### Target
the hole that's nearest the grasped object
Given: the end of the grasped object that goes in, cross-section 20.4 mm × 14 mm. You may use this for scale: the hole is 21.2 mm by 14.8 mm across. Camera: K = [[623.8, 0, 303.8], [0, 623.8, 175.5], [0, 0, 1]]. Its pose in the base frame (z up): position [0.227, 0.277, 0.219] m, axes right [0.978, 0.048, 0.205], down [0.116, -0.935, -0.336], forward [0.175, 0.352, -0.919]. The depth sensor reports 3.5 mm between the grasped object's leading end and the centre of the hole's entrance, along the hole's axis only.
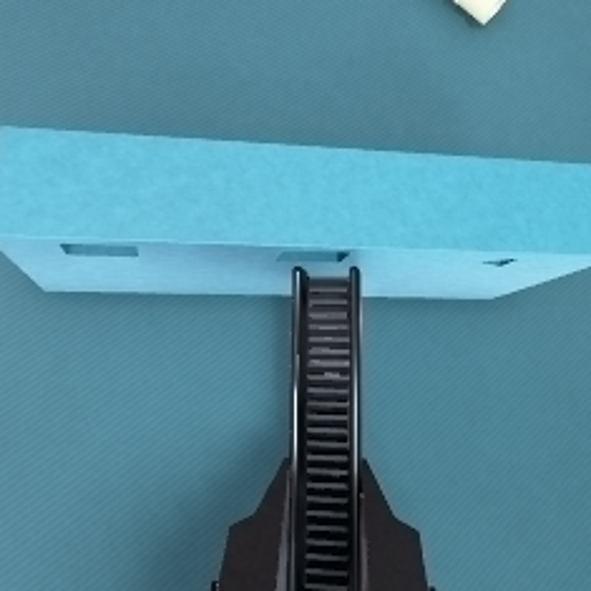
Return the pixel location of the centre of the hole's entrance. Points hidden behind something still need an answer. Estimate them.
(312, 256)
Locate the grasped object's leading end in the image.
(327, 267)
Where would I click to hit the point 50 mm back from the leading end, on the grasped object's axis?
(326, 439)
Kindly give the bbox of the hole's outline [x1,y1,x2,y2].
[275, 250, 351, 262]
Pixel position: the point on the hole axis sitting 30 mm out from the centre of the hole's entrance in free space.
(314, 356)
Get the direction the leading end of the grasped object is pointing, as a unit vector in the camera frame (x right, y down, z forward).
[0.01, -0.97, 0.25]
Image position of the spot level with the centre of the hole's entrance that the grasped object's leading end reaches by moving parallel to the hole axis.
(327, 256)
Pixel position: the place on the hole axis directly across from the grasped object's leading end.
(312, 268)
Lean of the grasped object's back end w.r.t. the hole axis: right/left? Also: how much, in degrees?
left, 2°
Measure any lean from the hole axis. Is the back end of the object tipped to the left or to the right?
left
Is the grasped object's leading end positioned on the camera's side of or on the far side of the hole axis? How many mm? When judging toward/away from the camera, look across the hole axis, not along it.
Hard to tell from this view: somewhere between 2.0 mm to the camera's side and 14.0 mm to the far side. A closer look or another angle would help.
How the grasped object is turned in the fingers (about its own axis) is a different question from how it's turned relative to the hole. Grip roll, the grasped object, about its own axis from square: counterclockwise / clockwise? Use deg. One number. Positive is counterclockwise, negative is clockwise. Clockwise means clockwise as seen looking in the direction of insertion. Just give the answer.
6
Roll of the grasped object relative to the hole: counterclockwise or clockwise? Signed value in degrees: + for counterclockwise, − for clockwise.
20
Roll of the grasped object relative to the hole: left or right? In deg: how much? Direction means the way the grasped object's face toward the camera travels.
left, 20°
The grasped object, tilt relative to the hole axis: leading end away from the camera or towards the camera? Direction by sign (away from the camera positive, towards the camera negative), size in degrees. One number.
-6
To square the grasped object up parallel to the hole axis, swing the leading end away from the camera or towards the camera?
away
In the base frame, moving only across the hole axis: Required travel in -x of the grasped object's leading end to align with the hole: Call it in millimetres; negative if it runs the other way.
4.6
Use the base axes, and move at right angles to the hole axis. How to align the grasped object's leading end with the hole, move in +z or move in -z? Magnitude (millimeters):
Unclear from this view: somewhere between 7.0 mm -z and 4.0 mm +z. I'd look again from closer, or from another side.
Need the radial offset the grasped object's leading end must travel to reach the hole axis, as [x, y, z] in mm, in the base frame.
[-4.6, -0.3, -0.8]
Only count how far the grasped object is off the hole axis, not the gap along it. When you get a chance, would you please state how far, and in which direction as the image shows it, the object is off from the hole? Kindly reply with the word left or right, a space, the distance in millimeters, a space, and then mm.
right 4.7 mm
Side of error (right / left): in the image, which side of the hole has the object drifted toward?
Right
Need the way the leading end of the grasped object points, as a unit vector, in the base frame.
[-0.05, 0.99, 0.10]
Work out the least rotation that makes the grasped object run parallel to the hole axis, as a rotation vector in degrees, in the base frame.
[-6, 0, 1]
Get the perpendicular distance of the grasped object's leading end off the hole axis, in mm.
4.7 mm
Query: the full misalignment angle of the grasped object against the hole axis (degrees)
6°
